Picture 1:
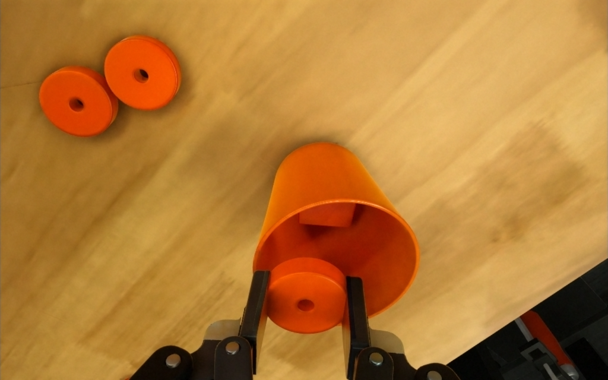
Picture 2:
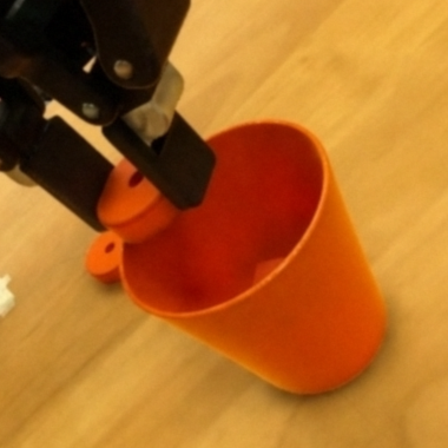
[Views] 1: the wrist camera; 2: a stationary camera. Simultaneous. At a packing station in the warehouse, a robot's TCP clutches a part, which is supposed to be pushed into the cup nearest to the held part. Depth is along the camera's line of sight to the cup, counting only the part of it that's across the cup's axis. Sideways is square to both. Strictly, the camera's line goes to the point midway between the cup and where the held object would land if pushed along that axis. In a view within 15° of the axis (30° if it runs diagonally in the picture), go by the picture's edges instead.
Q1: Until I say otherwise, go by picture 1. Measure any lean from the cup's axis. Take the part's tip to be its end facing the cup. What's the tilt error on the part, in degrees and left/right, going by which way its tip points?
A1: 6° right
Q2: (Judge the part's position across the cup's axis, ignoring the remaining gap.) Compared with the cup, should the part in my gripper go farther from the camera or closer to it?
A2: It should go farther from the camera.
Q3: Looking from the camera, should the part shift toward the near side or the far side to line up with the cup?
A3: Far side
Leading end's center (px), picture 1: (306, 288)
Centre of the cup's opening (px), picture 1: (336, 269)
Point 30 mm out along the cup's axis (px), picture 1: (346, 320)
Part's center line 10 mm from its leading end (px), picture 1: (306, 305)
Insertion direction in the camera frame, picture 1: [-0.07, -0.52, 0.85]
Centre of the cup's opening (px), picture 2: (214, 211)
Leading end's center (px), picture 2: (157, 196)
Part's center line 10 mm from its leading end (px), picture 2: (137, 178)
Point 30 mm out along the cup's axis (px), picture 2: (161, 151)
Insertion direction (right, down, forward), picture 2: [0.57, 0.53, 0.64]
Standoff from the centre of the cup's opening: 12 mm
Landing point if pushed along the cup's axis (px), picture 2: (177, 217)
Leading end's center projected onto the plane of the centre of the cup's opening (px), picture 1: (304, 270)
